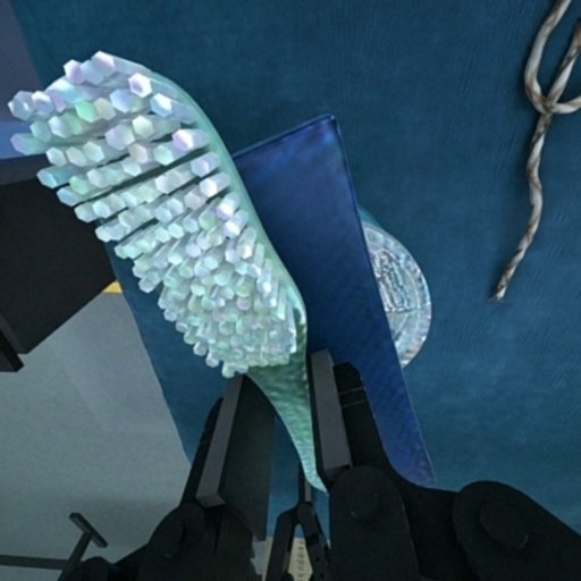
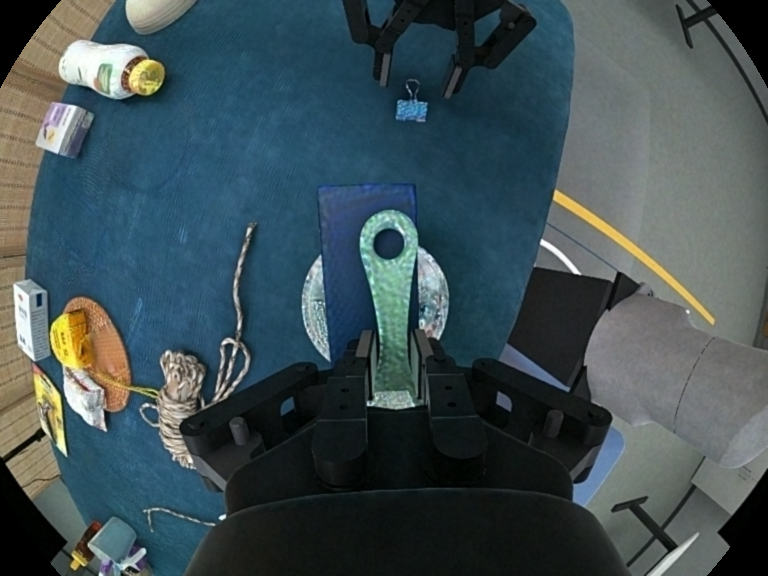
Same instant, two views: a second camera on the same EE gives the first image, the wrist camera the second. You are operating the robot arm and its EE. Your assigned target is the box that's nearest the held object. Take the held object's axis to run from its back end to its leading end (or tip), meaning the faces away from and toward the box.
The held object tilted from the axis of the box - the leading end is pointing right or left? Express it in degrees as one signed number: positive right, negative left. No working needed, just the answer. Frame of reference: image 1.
-2
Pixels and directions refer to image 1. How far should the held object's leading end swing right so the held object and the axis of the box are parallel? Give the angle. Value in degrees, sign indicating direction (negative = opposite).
+2
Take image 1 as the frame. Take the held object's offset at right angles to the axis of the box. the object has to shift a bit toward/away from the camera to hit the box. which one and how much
away, 15 mm
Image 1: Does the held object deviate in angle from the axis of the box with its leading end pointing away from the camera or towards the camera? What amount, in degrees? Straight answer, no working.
1° towards
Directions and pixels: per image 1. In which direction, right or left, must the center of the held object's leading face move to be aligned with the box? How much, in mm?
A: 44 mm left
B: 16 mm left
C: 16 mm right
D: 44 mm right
C
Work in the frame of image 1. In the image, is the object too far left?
Yes
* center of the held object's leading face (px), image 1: (280, 365)
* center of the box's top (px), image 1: (328, 387)
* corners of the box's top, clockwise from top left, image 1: (127, 208), (333, 112), (438, 485), (327, 498)
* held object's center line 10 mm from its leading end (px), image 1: (278, 392)
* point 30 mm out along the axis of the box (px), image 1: (334, 481)
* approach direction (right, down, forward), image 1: [0.06, -0.52, 0.85]
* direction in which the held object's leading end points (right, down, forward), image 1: [0.03, -0.53, 0.85]
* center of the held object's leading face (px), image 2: (393, 361)
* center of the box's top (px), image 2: (373, 326)
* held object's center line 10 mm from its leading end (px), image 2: (394, 367)
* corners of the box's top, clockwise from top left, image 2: (316, 185), (415, 181), (421, 437), (339, 443)
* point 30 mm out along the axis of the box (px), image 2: (375, 345)
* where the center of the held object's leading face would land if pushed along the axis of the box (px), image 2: (392, 358)
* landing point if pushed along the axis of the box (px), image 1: (281, 356)
